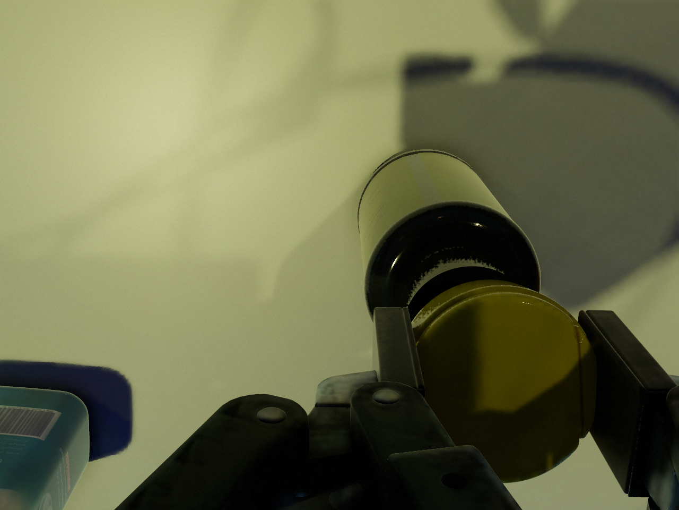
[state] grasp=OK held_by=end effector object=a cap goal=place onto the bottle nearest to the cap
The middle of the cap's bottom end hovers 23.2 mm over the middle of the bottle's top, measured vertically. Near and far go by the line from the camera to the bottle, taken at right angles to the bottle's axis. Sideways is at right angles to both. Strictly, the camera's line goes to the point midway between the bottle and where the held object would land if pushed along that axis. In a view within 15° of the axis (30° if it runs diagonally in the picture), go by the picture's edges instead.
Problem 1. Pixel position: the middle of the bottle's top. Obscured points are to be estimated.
(468, 327)
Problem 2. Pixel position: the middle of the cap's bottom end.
(487, 369)
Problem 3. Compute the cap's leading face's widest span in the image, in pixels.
181 px
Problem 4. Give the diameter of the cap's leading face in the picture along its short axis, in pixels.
174 px
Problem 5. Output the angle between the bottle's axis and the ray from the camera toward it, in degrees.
26°
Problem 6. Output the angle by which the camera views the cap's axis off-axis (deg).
19°
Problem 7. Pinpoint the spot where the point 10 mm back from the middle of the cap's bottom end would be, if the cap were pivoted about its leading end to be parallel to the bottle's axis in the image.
(496, 391)
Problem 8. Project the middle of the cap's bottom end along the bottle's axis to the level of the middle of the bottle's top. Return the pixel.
(469, 326)
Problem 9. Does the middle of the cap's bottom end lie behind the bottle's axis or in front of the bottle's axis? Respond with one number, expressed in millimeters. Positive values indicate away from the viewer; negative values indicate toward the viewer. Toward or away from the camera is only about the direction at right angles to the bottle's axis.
0
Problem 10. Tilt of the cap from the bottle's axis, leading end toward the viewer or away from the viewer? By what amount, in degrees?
away, 11°
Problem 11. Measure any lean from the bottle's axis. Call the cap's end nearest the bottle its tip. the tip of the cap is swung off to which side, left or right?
left
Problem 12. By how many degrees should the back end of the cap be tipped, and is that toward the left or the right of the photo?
5°, toward the left.
